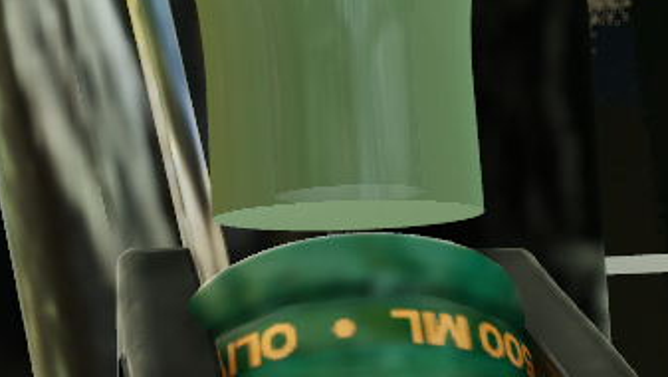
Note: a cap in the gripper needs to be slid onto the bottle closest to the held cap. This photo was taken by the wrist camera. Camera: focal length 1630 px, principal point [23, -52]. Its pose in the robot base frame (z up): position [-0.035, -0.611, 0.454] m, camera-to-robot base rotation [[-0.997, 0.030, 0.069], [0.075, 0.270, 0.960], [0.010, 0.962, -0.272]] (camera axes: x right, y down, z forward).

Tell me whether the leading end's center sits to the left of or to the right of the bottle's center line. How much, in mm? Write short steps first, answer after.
Leading end at [346, 305], bottle at [345, 216]
Gap along the axis ≈ 8.2 mm
Pushed straight on, it lands at [341, 217]
Its miss has a component of 4.6 px left
Scale that way ≈ 10.75 px/mm
Offset = 4.6 / 10.75 = 0.4 mm
Answer: 0.4 mm left

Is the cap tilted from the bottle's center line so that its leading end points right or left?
Left

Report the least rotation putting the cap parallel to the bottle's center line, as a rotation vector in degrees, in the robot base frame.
[-22, 2, 0]

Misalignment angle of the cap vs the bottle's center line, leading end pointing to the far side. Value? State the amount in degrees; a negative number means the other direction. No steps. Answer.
22

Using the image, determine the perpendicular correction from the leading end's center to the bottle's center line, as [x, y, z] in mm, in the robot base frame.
[-0.3, -0.8, 0.0]

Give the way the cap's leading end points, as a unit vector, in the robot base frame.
[0.03, 0.38, -0.92]
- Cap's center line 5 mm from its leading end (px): [354, 356]
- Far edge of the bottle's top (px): [346, 230]
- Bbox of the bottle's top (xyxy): [211, 200, 483, 230]
